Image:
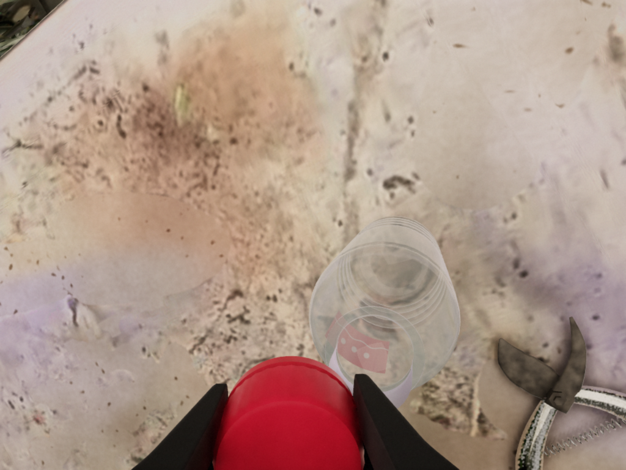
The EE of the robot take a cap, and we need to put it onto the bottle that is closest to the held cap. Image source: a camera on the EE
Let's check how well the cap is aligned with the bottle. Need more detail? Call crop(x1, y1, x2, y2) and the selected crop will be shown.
crop(120, 140, 450, 470)
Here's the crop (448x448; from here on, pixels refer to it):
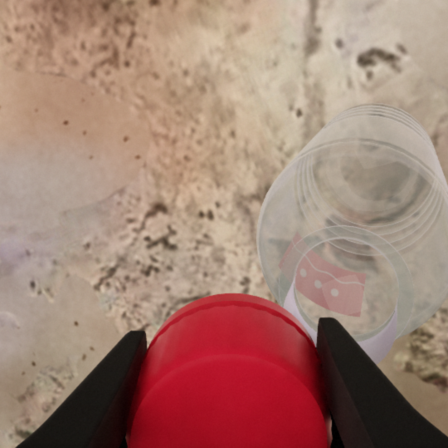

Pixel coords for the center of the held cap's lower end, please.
(232, 376)

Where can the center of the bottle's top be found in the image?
(338, 320)

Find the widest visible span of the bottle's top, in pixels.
117 px

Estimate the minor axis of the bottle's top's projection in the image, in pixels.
106 px

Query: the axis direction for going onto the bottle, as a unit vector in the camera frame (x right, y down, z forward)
[0.22, -0.13, 0.97]

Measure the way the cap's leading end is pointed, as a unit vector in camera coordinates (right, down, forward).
[-0.02, -0.17, 0.98]

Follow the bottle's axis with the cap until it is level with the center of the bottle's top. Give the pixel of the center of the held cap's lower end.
(266, 308)

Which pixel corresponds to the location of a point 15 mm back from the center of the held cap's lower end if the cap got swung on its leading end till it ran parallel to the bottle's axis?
(206, 427)

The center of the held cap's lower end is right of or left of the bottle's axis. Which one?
Left

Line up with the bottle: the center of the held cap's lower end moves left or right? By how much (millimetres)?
Right, 16 mm
